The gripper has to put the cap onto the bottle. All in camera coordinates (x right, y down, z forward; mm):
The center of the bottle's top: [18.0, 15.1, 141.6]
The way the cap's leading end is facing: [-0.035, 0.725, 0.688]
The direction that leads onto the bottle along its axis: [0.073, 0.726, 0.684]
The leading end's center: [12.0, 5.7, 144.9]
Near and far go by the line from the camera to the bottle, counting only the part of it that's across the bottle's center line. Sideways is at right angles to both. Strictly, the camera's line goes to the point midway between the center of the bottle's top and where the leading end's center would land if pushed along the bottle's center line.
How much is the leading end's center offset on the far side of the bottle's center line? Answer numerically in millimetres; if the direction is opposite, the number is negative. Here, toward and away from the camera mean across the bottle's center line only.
8
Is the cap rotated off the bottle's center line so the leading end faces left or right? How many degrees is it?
6° left
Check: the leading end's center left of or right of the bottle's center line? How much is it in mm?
6 mm left
